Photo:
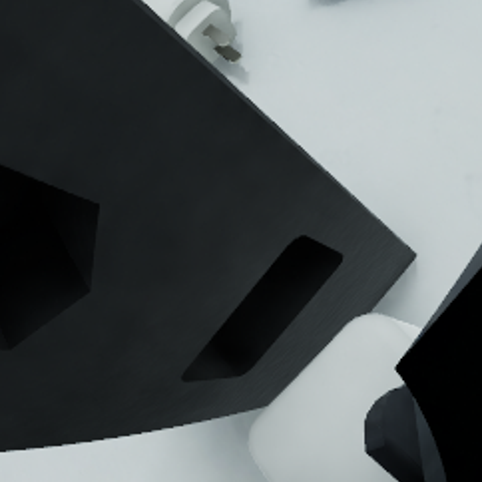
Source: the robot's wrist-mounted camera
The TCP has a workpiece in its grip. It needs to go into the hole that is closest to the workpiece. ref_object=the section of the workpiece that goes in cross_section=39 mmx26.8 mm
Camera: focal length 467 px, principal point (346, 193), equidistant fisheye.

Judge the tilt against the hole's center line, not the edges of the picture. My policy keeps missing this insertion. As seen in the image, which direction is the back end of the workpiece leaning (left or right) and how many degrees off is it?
Left, 6 degrees
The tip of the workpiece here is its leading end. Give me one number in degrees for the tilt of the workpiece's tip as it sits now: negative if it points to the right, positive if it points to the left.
-6°
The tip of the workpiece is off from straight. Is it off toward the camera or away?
away
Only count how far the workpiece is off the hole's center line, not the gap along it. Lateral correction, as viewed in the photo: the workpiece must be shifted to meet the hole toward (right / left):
Left
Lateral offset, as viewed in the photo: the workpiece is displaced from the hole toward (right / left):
Right
